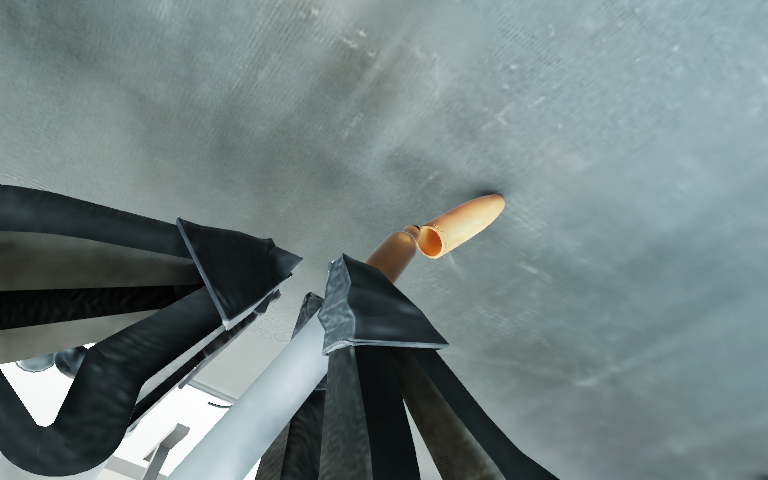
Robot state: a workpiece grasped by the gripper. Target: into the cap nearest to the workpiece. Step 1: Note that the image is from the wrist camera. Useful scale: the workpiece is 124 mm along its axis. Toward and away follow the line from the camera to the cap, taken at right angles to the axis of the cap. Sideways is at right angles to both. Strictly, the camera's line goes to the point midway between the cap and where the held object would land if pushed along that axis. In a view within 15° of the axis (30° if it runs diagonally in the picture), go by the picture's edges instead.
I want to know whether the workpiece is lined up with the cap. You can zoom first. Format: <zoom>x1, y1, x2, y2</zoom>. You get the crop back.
<zoom>350, 160, 470, 280</zoom>
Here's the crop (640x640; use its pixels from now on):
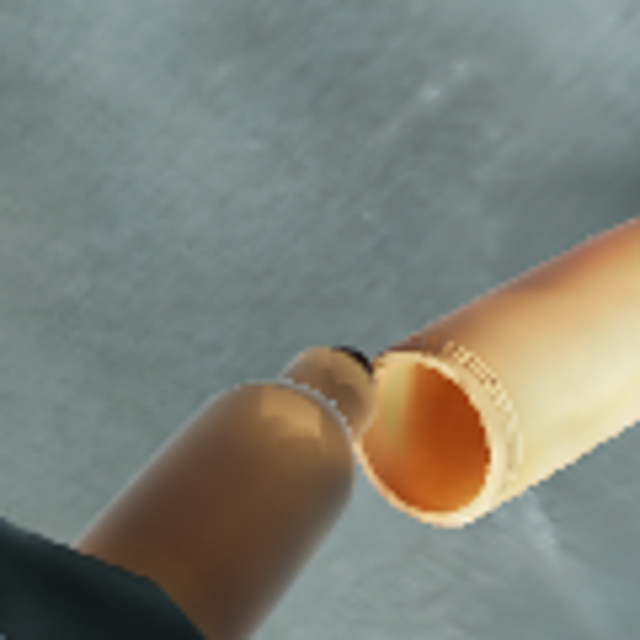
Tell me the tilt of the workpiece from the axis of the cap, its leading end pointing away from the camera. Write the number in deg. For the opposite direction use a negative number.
8
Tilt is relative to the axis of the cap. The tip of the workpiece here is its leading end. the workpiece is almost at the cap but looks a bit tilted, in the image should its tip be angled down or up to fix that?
its tip should be angled down.
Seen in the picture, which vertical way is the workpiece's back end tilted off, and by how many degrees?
Down, 13°
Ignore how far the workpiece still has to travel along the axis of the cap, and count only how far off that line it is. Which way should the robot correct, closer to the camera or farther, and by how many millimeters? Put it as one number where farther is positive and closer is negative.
+5.8 mm
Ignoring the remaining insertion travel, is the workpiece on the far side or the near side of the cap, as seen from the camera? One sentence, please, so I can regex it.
It is on the near side.
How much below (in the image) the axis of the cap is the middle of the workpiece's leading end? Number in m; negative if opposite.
-0.0067
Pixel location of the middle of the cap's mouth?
x=422, y=438
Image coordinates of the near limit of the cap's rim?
x=477, y=409
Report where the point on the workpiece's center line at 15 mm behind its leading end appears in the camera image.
x=266, y=470
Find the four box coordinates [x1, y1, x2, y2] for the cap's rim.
[356, 360, 490, 515]
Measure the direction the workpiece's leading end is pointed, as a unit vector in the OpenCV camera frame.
[0.43, -0.47, 0.77]
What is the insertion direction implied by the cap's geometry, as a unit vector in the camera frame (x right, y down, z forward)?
[0.64, -0.33, 0.69]
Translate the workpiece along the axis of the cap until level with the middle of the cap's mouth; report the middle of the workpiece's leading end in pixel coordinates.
x=430, y=321
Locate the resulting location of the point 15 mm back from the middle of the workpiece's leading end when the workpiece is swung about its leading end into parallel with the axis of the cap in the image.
x=213, y=436
